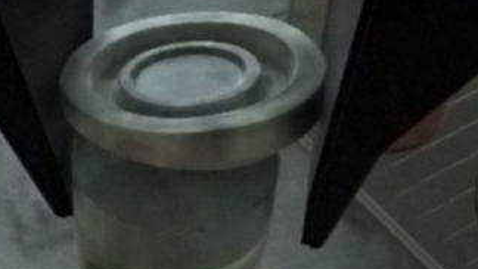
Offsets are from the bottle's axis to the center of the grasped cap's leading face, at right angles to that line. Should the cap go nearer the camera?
Yes
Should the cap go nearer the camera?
Yes
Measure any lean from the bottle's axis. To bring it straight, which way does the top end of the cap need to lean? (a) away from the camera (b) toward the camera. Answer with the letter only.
b
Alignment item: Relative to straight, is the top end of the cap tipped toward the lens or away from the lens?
The top end is tipped 13° away from the lens.
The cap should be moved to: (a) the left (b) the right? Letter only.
a
